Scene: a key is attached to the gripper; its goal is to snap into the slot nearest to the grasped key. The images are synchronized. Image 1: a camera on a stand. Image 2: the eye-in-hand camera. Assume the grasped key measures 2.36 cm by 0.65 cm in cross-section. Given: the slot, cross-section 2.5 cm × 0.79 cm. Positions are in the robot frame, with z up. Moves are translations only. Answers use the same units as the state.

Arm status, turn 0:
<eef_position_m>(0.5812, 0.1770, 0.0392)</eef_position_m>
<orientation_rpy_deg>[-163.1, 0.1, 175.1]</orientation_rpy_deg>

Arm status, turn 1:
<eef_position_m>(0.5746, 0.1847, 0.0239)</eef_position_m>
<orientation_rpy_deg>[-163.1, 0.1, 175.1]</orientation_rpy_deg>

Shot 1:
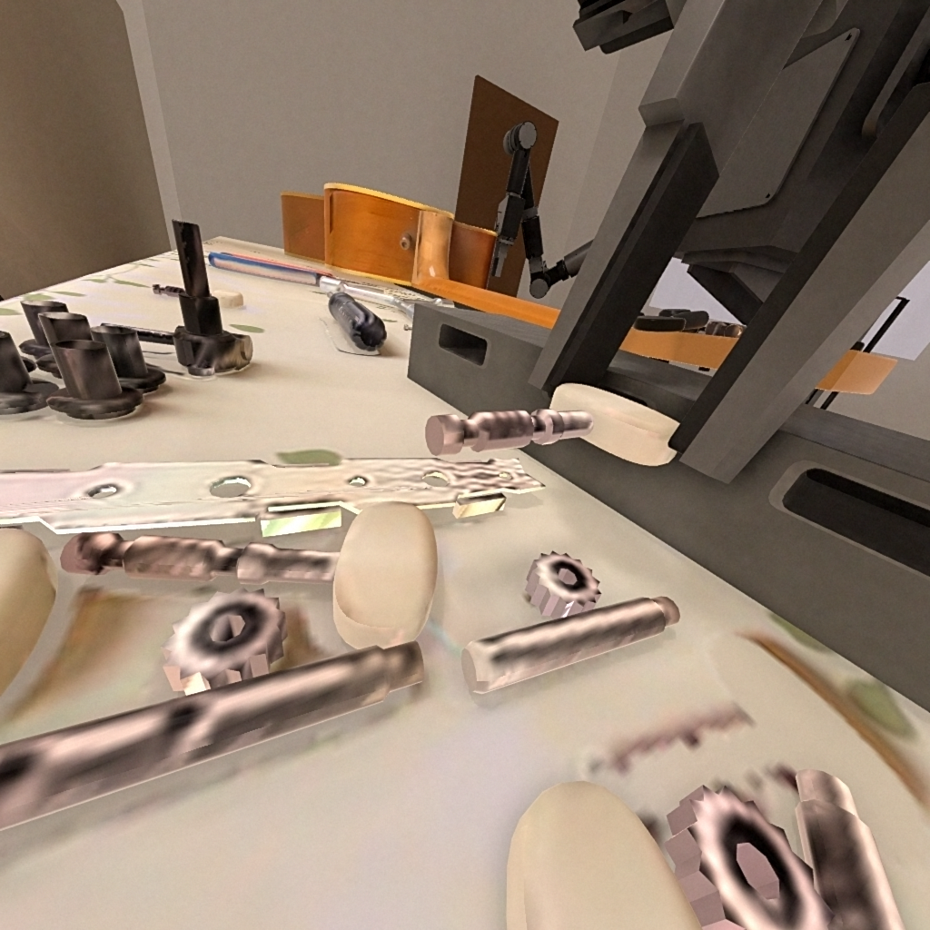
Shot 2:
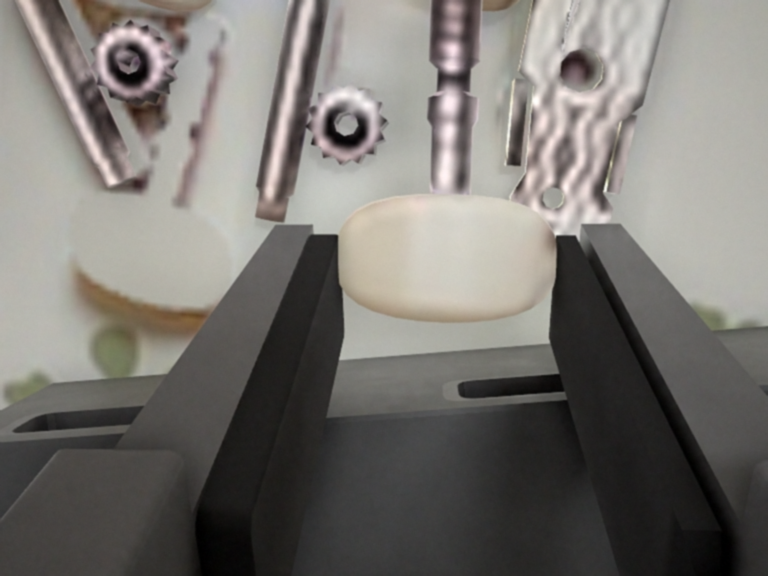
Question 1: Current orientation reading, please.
[-163.1, 0.1, 175.1]

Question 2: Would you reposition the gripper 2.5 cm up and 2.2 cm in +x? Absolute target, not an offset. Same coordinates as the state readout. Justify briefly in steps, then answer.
Now at (0.5746, 0.1847, 0.0239)
Move by (0.0220, 0.0000, 0.0250)
x: 0.5746 + 0.0220 = 0.5966
y: 0.1847 + 0.0000 = 0.1847
z: 0.0239 + 0.0250 = 0.0489
=> (0.5966, 0.1847, 0.0489)
